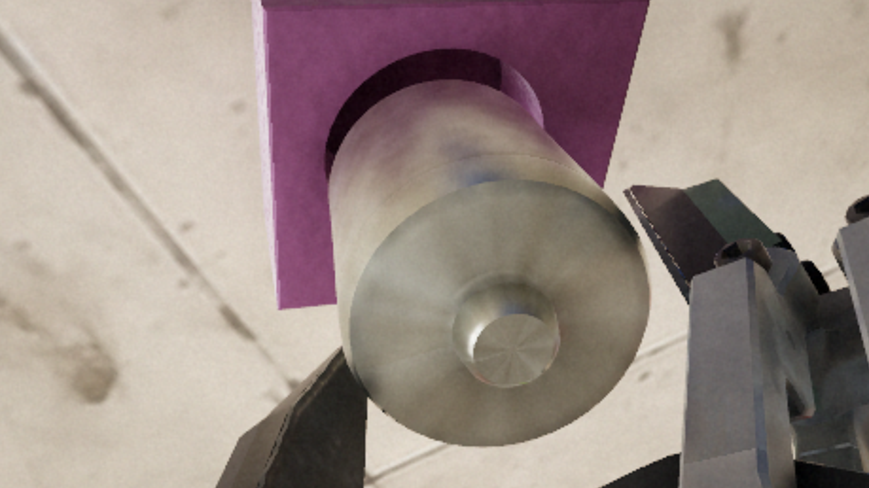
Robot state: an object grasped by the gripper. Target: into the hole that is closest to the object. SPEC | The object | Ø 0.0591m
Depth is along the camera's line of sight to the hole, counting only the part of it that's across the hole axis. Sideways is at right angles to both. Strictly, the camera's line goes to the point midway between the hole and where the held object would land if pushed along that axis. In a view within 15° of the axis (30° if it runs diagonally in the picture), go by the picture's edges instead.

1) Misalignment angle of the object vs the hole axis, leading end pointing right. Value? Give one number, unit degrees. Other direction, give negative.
0
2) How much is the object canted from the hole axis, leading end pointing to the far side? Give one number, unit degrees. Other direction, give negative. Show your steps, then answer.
Leading end at (443, 192)
50 mm back along its center line: (482, 279)
If it were straight, that would be at (504, 324)
The difference has a component of 44.0 px to the near side
At about 3.41 px/mm, that's 44.0 / 3.41 = 12.9 mm
Its back end leans asin(12.9 / 50) = 15° that way, so its leading end points to the far side
So: 15
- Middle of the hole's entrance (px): (436, 154)
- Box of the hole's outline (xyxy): [324, 48, 543, 244]
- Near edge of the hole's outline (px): (393, 62)
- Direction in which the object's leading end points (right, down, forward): [-0.11, -0.40, 0.91]
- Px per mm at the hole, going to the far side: 3.0
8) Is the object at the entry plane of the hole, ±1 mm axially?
No
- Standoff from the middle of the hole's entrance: 17.5 mm
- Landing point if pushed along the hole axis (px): (427, 157)
